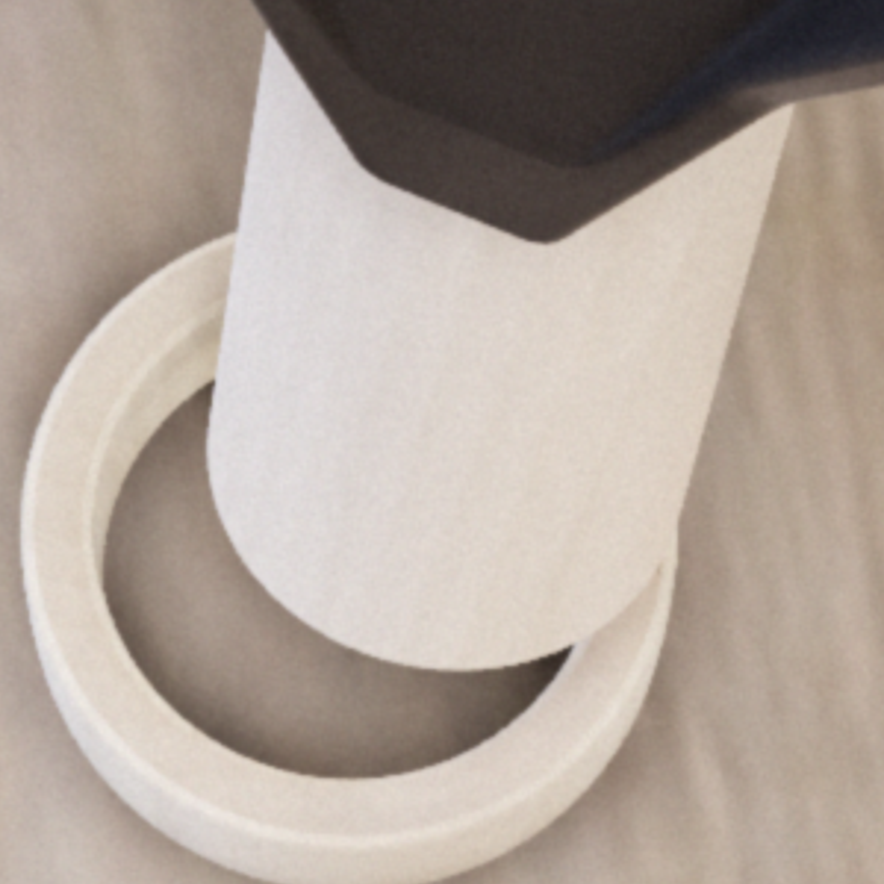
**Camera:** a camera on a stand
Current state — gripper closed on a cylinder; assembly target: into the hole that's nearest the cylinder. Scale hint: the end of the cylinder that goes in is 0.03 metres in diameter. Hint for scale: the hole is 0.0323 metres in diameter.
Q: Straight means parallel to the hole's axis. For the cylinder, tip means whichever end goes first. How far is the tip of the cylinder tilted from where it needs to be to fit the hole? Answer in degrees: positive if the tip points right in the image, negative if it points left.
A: -5.4°
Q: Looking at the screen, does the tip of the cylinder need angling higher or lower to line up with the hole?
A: Higher
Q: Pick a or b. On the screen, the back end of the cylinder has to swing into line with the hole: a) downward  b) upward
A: a
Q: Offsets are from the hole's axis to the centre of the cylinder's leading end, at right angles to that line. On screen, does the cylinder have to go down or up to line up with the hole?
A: Down
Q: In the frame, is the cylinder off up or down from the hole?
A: up
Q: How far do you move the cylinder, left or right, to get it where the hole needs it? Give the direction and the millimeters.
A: 6.1 mm left
